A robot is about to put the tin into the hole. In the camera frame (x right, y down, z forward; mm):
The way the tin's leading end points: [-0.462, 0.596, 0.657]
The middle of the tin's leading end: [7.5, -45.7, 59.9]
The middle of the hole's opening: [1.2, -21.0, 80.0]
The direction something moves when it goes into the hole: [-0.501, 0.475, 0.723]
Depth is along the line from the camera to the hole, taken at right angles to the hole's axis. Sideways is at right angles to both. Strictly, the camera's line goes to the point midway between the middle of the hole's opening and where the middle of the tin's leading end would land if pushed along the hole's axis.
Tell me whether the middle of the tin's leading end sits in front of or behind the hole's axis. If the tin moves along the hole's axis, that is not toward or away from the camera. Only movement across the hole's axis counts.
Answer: Behind
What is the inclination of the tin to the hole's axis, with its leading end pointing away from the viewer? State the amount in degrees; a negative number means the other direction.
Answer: -7
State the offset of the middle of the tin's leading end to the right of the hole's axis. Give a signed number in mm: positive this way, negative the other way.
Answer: -12.4
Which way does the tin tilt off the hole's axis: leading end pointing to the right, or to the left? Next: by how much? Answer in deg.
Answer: 5 degrees right
